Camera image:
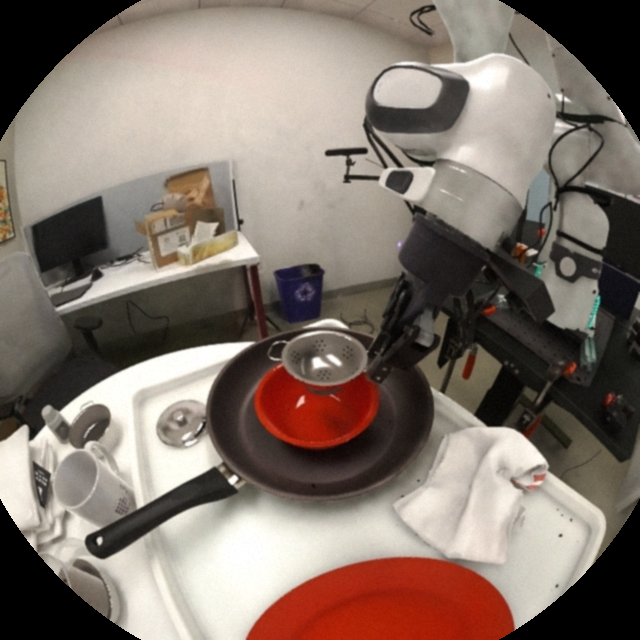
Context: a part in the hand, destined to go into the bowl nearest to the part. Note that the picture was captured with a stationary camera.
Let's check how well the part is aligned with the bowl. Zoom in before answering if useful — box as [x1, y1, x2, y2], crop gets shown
[210, 310, 440, 540]
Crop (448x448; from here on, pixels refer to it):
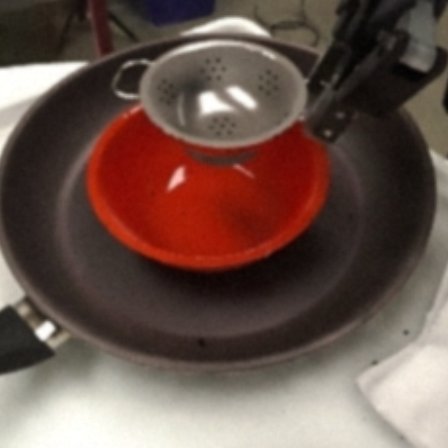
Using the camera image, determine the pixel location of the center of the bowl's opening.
[207, 161]
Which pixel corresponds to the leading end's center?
[222, 134]
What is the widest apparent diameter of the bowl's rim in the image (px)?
230
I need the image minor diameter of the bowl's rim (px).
170
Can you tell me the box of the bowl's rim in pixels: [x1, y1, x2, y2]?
[93, 89, 323, 259]
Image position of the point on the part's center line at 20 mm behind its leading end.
[222, 111]
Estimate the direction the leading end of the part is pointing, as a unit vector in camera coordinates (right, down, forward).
[0.00, 0.85, 0.52]
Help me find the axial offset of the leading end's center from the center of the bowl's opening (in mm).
19.7
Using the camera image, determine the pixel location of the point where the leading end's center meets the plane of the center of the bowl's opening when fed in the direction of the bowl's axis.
[222, 154]
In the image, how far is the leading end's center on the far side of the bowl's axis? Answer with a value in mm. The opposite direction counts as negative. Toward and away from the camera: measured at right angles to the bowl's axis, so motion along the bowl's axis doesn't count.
5.6
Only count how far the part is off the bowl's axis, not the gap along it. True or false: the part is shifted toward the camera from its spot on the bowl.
False
